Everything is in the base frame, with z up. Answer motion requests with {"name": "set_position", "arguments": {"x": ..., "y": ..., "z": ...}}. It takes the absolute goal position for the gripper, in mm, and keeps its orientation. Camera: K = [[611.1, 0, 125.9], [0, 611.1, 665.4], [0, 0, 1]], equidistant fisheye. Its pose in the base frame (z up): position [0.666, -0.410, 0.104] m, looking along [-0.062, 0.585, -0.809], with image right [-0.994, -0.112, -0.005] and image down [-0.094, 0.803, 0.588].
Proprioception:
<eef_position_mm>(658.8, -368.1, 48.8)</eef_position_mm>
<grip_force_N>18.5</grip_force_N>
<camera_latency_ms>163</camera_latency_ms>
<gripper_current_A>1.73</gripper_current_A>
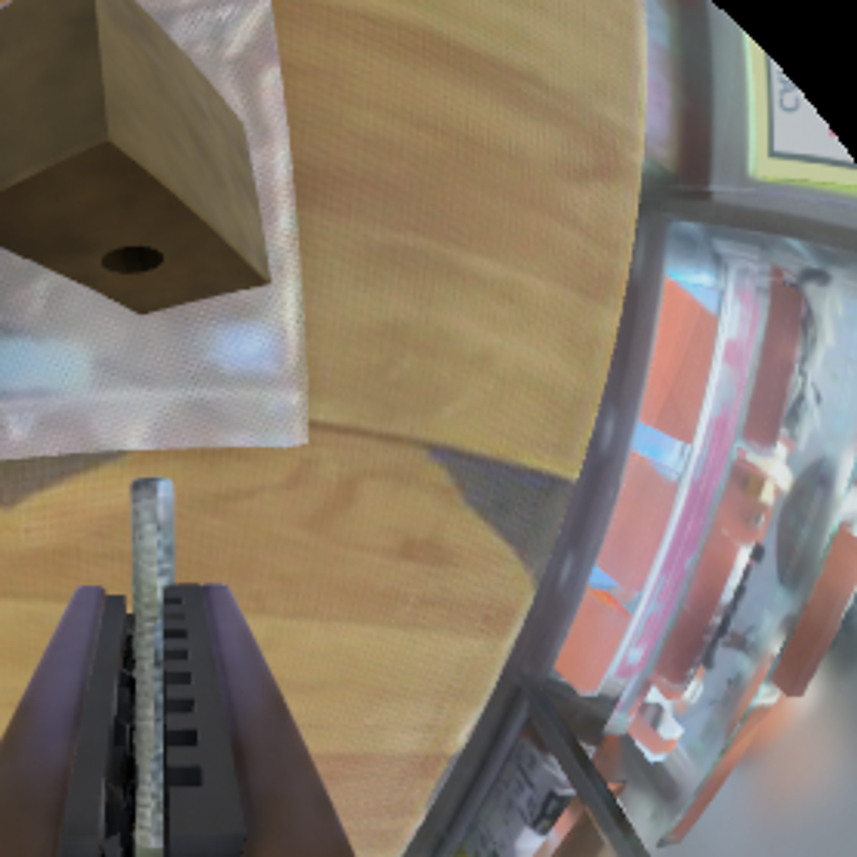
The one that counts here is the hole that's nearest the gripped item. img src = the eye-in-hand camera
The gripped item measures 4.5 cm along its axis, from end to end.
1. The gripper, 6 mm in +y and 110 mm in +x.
{"name": "set_position", "arguments": {"x": 768.8, "y": -362.1, "z": 48.8}}
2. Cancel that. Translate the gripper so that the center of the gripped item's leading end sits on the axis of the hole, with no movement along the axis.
{"name": "set_position", "arguments": {"x": 659.0, "y": -368.1, "z": 49.0}}
